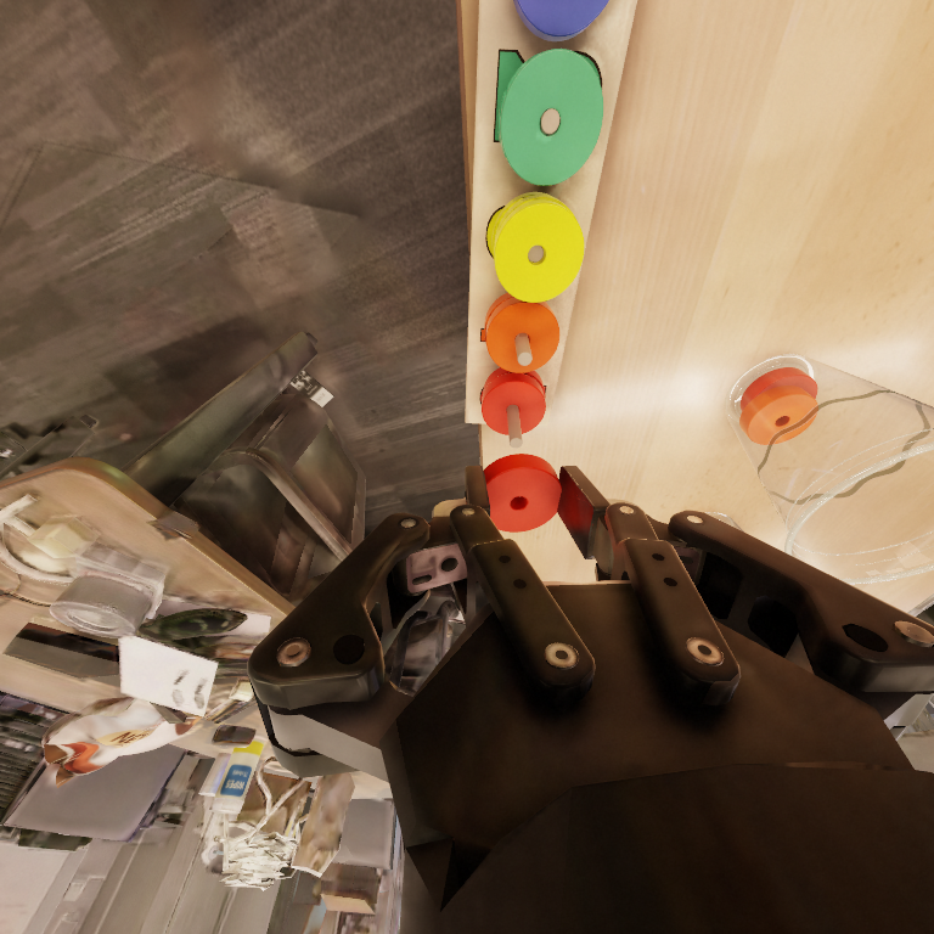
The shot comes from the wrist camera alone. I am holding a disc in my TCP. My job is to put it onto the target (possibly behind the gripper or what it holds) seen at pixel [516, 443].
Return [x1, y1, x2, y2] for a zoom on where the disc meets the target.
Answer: [450, 390, 590, 530]
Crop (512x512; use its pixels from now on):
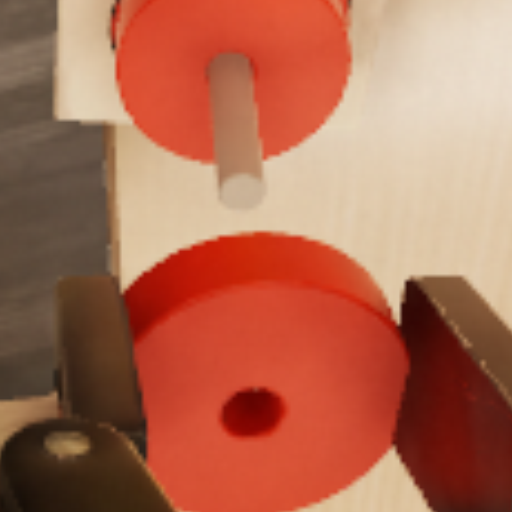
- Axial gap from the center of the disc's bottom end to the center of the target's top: 32.8 mm

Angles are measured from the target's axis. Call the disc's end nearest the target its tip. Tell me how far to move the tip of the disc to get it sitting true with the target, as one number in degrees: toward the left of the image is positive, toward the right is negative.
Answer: -6°

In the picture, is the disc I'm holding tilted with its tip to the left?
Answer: Yes
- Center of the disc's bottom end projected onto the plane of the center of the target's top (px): [226, 191]

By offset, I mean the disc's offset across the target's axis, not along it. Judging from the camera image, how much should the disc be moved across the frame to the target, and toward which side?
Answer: 2.1 mm toward the right
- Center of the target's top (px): [242, 194]
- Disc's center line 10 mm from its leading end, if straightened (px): [249, 414]
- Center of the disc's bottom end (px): [243, 354]
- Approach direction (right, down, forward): [0.03, -0.66, 0.75]
